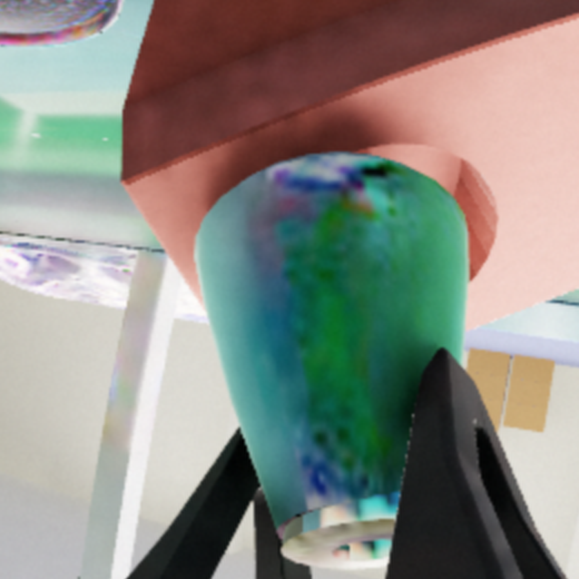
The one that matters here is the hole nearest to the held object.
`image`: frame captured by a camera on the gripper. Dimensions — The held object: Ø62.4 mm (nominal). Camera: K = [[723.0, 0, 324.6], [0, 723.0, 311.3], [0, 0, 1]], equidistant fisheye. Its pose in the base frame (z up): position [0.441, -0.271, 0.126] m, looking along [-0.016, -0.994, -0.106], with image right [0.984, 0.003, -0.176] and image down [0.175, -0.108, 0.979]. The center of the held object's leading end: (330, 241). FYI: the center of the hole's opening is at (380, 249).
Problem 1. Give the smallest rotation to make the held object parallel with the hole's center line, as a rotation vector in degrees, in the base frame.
[-9, 8, -2]
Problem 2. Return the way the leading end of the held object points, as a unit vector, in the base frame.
[-0.22, -0.47, -0.85]
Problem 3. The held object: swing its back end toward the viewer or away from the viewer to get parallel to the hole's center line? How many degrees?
6° toward
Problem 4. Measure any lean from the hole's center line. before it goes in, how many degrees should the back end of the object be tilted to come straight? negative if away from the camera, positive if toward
+6°
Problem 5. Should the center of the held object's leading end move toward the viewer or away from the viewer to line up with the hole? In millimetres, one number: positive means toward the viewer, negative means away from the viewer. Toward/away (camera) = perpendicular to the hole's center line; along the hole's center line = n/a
-16
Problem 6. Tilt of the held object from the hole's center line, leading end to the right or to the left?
Right
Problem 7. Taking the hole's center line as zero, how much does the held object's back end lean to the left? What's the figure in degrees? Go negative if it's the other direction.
10
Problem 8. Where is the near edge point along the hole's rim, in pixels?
(347, 153)
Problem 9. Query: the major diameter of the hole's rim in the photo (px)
251
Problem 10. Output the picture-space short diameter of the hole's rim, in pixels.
179
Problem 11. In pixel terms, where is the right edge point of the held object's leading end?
(455, 213)
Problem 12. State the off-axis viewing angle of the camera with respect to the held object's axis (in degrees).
50
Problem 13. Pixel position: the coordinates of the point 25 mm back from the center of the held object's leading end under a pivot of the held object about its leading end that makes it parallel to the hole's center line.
(356, 318)
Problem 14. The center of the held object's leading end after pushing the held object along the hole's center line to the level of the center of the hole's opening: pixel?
(323, 219)
